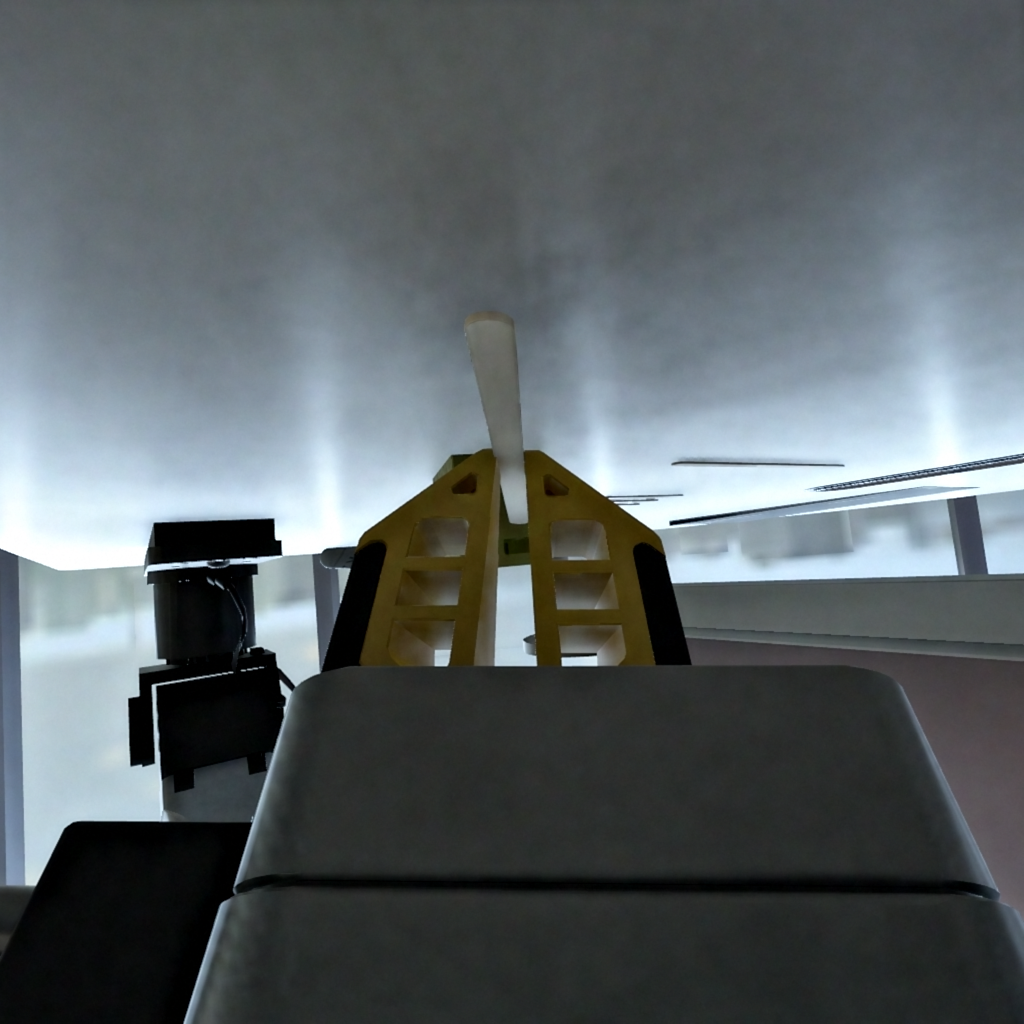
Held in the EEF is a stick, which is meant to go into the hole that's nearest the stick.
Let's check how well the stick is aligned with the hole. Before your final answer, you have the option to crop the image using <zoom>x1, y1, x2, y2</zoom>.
<zoom>480, 490, 580, 590</zoom>
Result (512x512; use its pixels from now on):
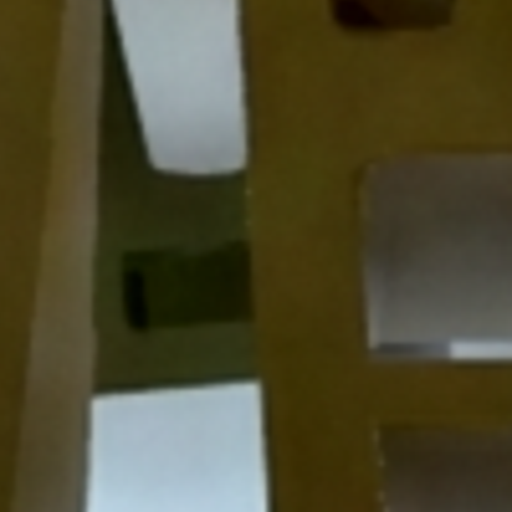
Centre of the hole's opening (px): x=197, y=285
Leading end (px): x=200, y=163
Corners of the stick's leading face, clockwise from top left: x=159, y=154, x=240, y=154, x=240, y=173, x=159, y=173
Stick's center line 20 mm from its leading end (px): x=191, y=106
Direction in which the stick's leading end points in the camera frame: [0.04, 0.20, 0.98]
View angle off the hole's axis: 15°
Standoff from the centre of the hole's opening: 2.9 mm
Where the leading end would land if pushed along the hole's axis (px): x=189, y=167
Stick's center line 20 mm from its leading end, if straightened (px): x=283, y=135
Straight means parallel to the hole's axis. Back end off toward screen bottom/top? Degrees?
Toward screen top, 9°
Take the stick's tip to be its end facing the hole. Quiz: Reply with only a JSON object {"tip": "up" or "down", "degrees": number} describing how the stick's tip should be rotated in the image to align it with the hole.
{"tip": "up", "degrees": 9}
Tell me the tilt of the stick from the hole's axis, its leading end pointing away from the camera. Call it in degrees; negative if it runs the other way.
+15
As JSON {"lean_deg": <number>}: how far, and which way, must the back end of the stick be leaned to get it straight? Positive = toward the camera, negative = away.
{"lean_deg": -15}
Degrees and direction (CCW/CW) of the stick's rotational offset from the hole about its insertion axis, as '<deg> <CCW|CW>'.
6 CW
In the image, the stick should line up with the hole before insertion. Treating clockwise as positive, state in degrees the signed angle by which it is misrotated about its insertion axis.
+6°
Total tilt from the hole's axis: 18°
